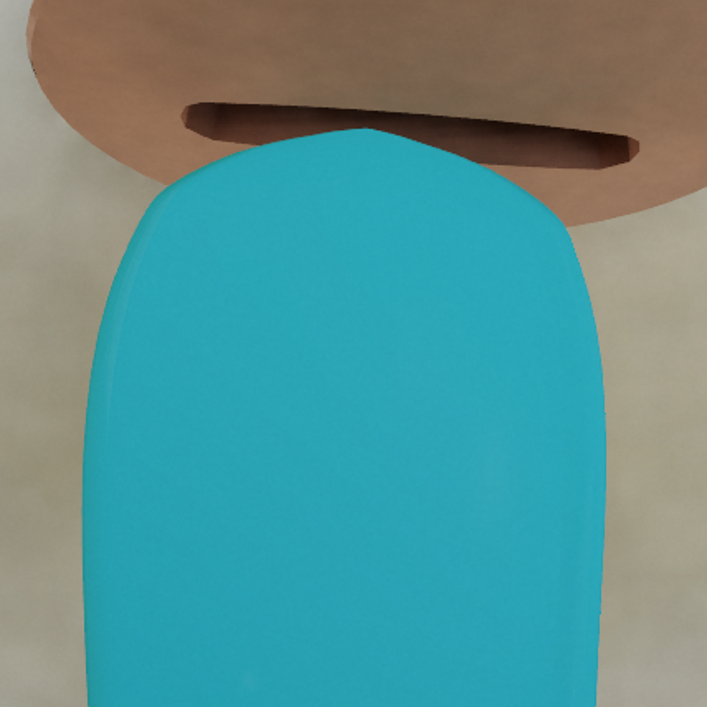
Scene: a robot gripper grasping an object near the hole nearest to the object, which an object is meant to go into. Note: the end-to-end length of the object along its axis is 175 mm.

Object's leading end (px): (361, 146)
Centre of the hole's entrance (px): (415, 138)

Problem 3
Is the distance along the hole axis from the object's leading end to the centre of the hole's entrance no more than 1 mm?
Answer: Yes
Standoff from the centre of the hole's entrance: 0.9 mm
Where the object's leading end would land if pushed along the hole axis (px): (362, 132)

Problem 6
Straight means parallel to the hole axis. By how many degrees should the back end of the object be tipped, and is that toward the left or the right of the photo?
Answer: 2°, toward the left.

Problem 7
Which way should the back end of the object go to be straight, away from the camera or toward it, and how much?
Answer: Away from the camera, 8 degrees.

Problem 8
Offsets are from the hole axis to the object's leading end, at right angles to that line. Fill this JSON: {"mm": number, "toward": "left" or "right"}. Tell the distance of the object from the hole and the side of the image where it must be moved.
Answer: {"mm": 3.1, "toward": "right"}

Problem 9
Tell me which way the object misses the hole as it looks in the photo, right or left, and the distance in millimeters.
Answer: Left, 3.1 millimeters
